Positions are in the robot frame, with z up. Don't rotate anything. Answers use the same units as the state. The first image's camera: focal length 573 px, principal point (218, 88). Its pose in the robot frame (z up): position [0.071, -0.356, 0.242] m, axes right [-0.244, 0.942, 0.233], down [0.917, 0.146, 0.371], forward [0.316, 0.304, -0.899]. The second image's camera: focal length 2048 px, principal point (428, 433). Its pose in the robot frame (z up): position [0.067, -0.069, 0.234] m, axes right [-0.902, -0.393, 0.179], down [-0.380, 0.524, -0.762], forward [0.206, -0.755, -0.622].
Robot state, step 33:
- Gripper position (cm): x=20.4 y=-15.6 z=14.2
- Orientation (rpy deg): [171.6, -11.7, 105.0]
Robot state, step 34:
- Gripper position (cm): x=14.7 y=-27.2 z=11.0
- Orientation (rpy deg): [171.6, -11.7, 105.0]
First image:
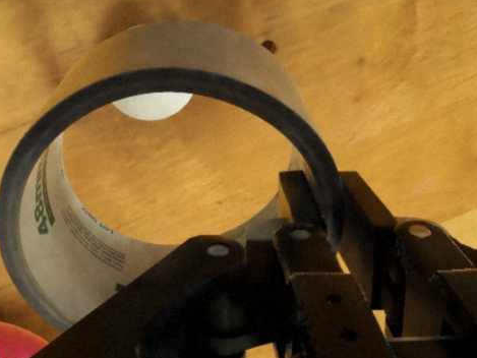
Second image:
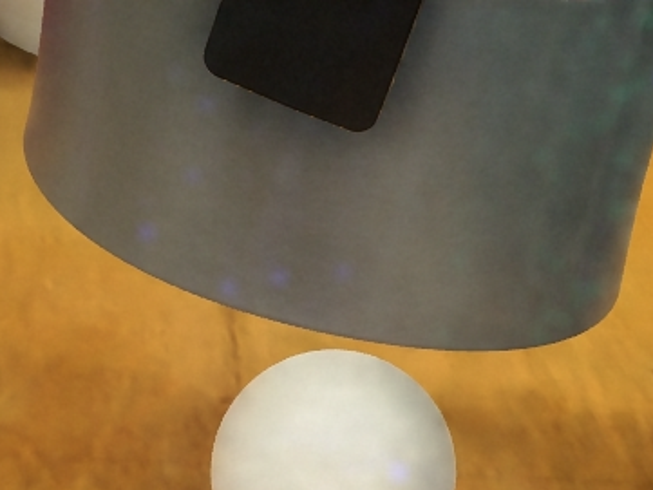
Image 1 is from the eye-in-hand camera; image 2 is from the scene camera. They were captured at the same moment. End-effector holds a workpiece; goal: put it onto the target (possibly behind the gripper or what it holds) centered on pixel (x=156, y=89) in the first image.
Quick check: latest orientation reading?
[171.6, -11.7, 105.0]
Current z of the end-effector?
11.0
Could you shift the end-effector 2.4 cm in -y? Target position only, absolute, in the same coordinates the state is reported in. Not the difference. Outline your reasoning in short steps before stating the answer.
Now at x=14.7 y=-27.2 z=11.0
Move by x=0.0 y=-2.4 z=0.0
x: 14.7 + 0.0 = 14.7
y: -27.2 - 2.4 = -29.6
z: 11.0 + 0.0 = 11.0
Answer: x=14.7 y=-29.6 z=11.0
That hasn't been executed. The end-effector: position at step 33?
x=20.4 y=-15.6 z=14.2
